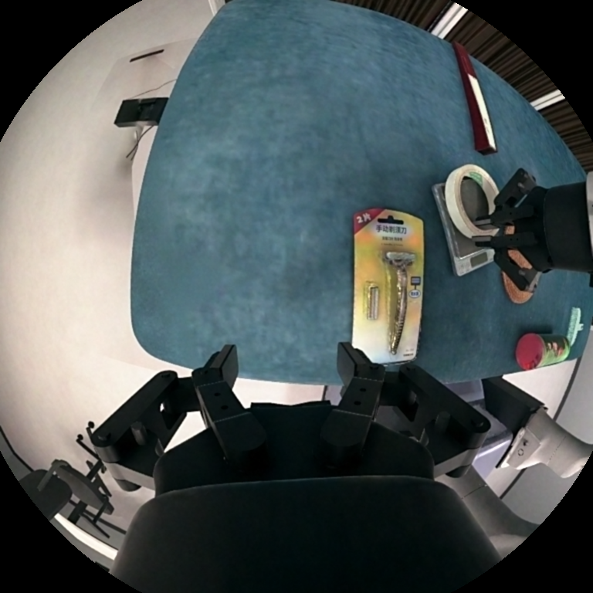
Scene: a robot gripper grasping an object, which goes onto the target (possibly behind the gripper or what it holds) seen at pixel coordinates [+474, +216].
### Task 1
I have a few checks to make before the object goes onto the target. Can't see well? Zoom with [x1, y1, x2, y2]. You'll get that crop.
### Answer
[360, 130, 530, 300]
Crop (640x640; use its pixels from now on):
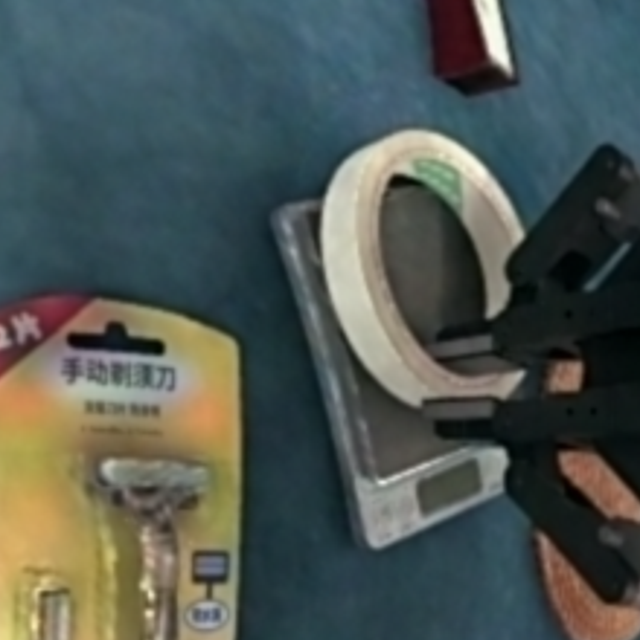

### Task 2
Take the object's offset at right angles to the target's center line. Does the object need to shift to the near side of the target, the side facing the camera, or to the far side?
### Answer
far

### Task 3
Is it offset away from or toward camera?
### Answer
Toward

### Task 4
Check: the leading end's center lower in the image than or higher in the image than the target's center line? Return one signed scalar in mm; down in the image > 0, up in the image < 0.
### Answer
-18

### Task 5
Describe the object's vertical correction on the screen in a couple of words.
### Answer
Move it down

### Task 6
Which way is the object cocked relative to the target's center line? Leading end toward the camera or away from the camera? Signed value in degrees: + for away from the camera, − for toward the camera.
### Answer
3
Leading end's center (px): (420, 274)
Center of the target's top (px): (431, 324)
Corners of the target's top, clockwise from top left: (300, 209), (467, 186), (529, 425), (376, 488)
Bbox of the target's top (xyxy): [300, 186, 529, 488]
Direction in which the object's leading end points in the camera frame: [-0.02, -0.17, 0.99]
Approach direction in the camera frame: [-0.06, -0.15, 0.99]
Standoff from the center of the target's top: 5 mm
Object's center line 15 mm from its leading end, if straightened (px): (448, 268)
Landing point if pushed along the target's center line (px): (411, 277)
